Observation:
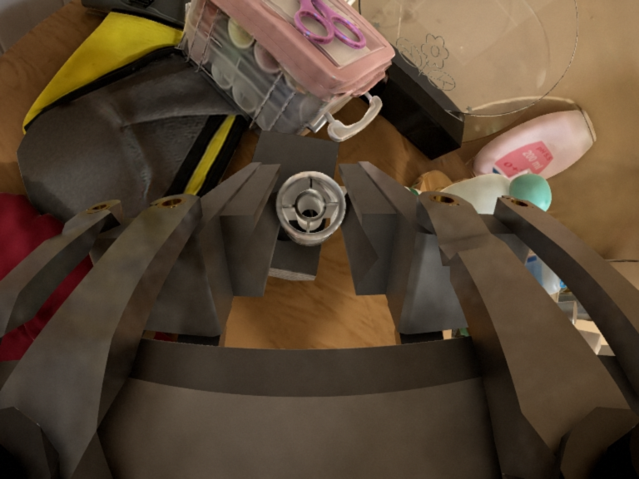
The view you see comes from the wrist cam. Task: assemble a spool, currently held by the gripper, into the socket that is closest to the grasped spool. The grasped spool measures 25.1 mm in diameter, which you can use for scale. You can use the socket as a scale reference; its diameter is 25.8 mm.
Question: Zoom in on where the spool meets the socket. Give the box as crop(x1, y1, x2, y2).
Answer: crop(230, 130, 420, 320)
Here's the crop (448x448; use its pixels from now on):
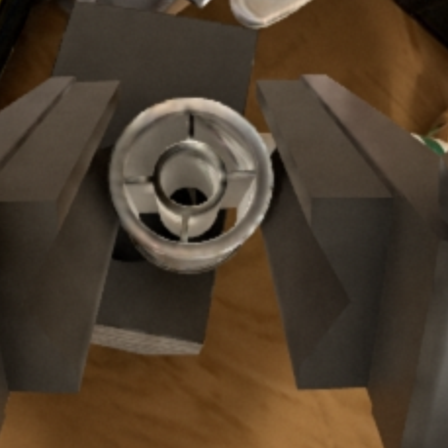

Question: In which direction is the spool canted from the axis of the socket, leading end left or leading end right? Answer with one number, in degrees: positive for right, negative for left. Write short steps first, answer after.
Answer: Leading end at [188, 209]
30 mm back along its center line: [189, 180]
If it were straight, that would be at [192, 152]
The difference has a component of 4.7 px left
At about 6.62 px/mm, that's 4.7 / 6.62 = 0.7 mm
Its rear end leans asin(0.7 / 30) = 1° that way, so its leading end points right
Answer: 1

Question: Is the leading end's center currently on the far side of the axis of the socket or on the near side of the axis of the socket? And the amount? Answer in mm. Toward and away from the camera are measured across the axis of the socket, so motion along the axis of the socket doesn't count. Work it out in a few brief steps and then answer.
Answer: Leading end at [188, 209], socket at [132, 199]
Gap along the axis ≈ 4.7 mm
Pushed straight in, it lands at [187, 216]
Its miss has a component of 20.1 px to the near side
Scale that way ≈ 4.72 px/mm
Offset = 20.1 / 4.72 = 4.3 mm
Answer: Near side, 4.3 mm

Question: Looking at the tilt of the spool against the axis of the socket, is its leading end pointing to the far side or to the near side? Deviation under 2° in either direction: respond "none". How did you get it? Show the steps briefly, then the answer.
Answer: If it were straight, the spool would be seen about 17° from end-on
It's seen about 8° from end-on
Its rear end leans 17 - 8 = 9° to the near side, so its leading end points to the far side
Answer: Far side

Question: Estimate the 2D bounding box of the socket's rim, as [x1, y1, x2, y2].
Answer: [69, 141, 196, 261]

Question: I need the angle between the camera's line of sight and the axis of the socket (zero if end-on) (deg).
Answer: 18°

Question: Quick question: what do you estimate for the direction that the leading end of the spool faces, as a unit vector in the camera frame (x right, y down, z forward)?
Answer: [-0.04, 0.07, 1.00]

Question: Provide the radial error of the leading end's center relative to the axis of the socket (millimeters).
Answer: 11.7 mm
